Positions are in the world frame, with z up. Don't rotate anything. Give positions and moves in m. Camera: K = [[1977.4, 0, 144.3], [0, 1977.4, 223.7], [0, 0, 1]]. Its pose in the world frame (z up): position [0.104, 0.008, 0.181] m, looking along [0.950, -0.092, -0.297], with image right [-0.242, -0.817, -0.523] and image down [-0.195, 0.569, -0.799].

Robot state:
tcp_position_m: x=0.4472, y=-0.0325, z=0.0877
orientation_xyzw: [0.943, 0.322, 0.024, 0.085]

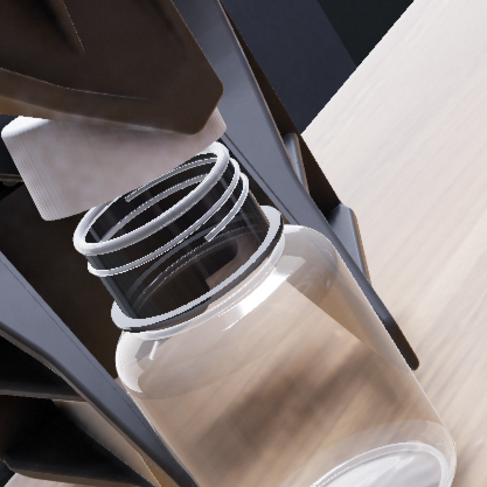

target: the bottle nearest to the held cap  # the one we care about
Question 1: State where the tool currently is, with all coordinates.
x=0.4472, y=-0.0325, z=0.0877

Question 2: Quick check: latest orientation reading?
[0.943, 0.322, 0.024, 0.085]

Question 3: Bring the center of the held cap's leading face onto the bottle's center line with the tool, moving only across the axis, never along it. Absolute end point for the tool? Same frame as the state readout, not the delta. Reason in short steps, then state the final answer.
Now at x=0.4472, y=-0.0325, z=0.0877
Move by x=-0.0008, y=-0.0001, z=0.0000
x: 0.4472 - 0.0008 = 0.4464
y: -0.0325 - 0.0001 = -0.0326
z: 0.0877 + 0.0000 = 0.0877
=> x=0.4464, y=-0.0326, z=0.0877
